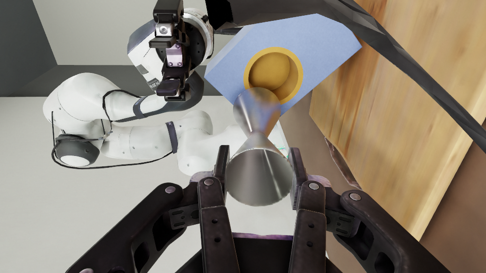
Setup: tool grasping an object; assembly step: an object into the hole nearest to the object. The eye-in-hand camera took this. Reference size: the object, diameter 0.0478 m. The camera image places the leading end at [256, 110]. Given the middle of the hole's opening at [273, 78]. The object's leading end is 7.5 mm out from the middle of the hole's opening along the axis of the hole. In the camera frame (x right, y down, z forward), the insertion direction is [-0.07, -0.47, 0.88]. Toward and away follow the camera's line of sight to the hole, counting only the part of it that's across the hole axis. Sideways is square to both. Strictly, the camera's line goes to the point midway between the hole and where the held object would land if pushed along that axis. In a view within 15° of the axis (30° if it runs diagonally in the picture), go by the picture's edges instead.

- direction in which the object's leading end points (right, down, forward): [0.04, -0.44, 0.90]
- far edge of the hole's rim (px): [282, 99]
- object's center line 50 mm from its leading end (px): [257, 131]
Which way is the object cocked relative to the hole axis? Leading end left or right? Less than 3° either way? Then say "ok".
right
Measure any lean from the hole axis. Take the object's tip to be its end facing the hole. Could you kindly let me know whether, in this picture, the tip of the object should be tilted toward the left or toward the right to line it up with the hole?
The tip should be tilted toward the left.
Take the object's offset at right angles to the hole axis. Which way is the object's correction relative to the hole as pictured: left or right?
Right
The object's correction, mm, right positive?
27.5 mm
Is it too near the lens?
No
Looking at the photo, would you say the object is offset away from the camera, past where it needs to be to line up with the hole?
Yes
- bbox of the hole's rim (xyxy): [248, 52, 298, 102]
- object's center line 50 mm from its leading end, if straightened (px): [263, 133]
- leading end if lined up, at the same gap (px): [274, 80]
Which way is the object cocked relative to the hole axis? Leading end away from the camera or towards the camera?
away
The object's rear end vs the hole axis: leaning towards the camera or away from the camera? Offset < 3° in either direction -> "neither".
towards
